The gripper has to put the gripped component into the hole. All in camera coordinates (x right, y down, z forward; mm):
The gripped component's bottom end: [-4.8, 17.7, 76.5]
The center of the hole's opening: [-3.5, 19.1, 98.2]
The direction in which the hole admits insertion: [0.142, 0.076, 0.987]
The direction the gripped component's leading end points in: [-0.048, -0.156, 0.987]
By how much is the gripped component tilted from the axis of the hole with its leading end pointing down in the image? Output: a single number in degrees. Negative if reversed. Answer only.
-13
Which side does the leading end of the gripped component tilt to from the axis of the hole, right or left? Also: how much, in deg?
11° left
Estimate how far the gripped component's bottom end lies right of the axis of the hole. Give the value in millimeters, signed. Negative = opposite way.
+2
